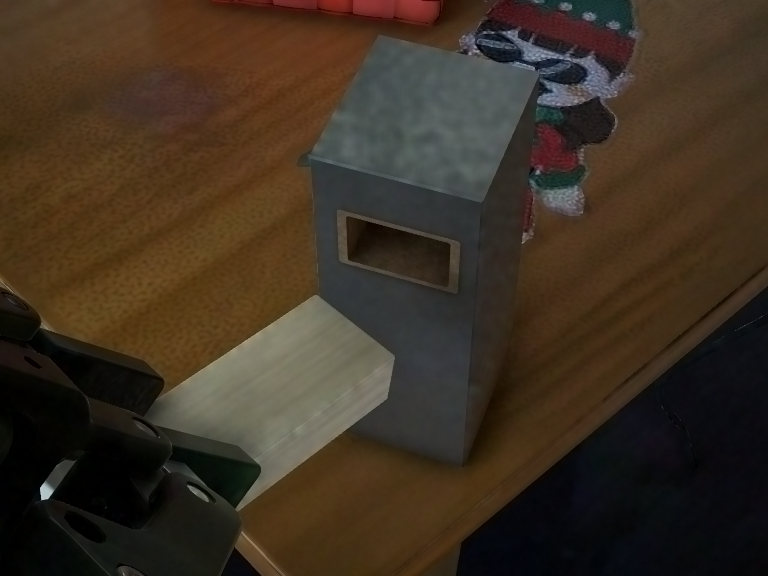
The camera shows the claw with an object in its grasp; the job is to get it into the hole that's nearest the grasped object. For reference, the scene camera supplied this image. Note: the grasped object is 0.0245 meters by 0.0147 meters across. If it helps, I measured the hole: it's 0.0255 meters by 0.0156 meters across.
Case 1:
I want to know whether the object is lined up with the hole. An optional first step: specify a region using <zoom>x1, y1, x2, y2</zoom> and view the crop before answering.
<zoom>170, 150, 590, 570</zoom>
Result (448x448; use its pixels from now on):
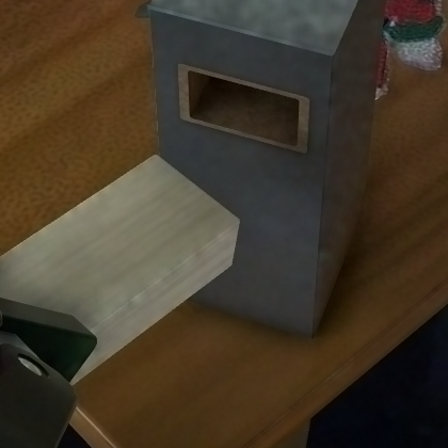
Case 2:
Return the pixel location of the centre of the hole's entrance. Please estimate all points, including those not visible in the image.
(242, 108)
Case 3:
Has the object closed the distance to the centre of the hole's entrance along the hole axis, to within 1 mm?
No
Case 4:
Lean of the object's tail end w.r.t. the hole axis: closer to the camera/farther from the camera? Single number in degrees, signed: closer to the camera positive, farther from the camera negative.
1.4
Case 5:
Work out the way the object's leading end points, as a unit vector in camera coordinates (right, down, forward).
[0.68, -0.47, 0.57]
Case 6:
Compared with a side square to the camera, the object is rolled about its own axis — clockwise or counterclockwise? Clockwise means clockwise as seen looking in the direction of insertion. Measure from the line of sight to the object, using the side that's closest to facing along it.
Counterclockwise
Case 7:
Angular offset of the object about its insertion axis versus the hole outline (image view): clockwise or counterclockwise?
clockwise
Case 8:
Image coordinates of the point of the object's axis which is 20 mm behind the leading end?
(125, 257)
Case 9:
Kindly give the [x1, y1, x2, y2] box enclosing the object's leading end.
[150, 152, 241, 265]
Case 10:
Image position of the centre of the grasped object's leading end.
(194, 208)
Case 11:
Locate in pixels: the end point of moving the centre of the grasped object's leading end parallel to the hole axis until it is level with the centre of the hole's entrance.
(239, 115)
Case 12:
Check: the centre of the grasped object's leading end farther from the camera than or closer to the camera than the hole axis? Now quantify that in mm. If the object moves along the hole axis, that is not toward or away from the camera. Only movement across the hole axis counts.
2 mm farther
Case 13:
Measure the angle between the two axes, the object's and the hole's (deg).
24.3
